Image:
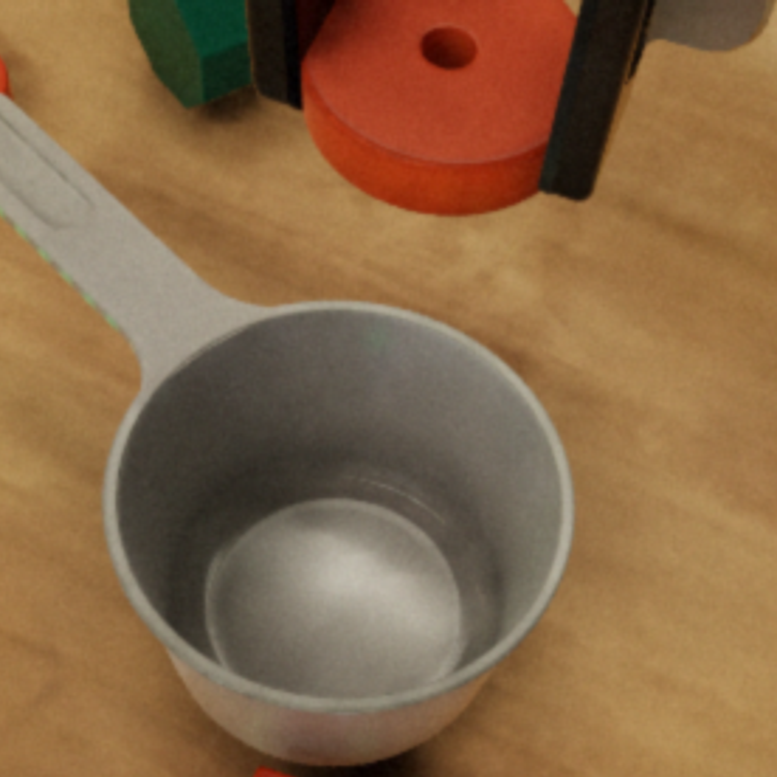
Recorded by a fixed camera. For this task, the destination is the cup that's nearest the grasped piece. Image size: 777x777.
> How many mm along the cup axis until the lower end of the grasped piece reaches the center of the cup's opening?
79.2 mm

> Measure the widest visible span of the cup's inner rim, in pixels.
445

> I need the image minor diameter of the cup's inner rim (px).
384

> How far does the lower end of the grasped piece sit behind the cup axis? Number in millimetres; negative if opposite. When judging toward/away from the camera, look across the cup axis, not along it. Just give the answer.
+15.5

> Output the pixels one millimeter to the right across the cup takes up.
5.4

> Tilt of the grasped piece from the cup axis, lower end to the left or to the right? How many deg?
2.3° right

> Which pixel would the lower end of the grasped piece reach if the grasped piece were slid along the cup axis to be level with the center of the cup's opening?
(398, 422)

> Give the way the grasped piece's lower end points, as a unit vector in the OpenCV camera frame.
[-0.11, 0.42, 0.90]

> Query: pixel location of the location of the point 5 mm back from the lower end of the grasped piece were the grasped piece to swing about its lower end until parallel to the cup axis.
(448, 79)

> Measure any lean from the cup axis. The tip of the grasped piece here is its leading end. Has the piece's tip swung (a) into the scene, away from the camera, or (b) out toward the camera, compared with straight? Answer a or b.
a

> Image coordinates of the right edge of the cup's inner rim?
(562, 511)

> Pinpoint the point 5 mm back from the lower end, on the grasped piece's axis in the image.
(446, 80)

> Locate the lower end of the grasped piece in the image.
(444, 108)
